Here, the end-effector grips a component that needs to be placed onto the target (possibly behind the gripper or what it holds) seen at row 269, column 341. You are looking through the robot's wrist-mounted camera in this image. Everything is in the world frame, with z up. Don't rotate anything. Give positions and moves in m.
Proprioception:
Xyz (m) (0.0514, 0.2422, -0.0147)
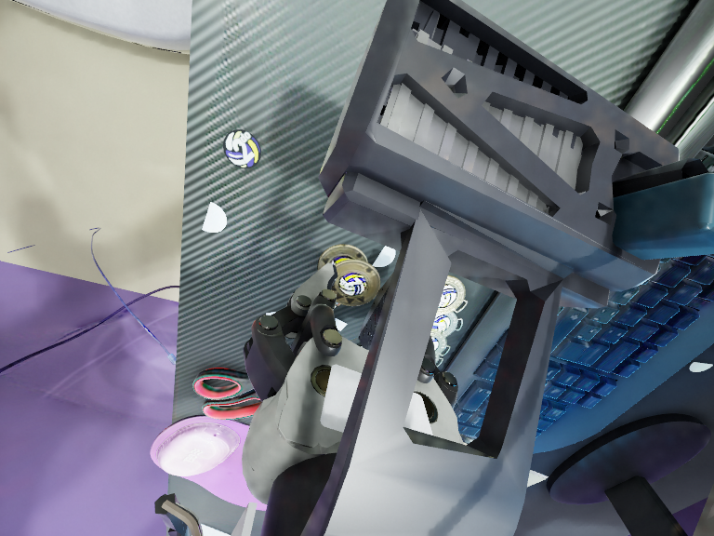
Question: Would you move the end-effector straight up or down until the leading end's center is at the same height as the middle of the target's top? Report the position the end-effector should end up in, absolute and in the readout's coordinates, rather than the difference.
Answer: (0.0514, 0.2422, -0.0338)
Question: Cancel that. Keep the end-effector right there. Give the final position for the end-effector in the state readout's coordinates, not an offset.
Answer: (0.0514, 0.2422, -0.0147)
